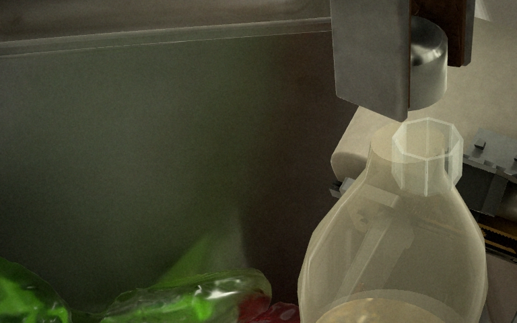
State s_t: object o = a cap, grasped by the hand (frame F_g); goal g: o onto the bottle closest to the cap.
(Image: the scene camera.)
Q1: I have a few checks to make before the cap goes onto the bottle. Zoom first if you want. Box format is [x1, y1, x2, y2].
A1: [280, 20, 500, 240]
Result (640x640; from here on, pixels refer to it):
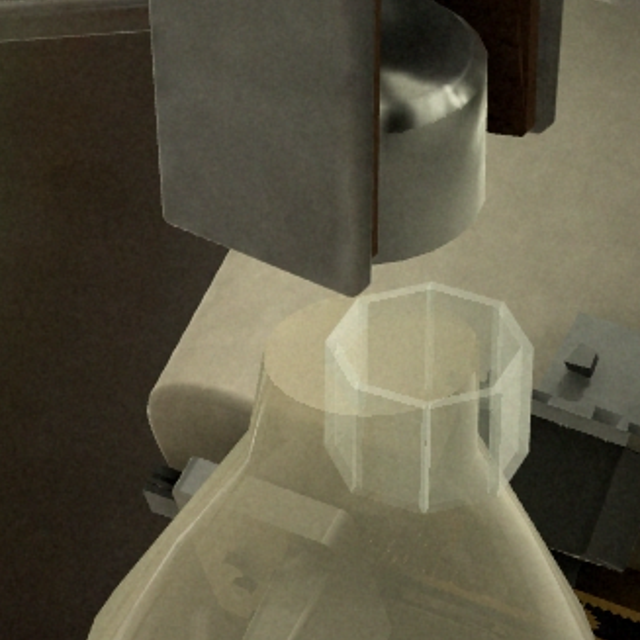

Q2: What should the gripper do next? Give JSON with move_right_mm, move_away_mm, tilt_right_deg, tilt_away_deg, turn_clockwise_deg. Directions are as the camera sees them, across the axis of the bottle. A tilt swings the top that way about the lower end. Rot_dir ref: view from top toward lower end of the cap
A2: {"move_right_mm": 9.0, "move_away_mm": -0.4, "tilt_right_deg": 1, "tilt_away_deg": 0, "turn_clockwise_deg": 0}

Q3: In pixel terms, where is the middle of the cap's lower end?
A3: [356, 189]

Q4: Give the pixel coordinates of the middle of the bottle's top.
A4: [429, 343]

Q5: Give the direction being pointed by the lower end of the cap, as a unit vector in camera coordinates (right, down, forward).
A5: [0.06, 0.78, 0.62]

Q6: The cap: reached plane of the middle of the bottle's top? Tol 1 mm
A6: no

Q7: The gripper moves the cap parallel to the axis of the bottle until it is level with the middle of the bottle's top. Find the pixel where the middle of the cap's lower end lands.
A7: [354, 339]

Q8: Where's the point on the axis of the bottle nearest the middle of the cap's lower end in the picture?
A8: [434, 192]
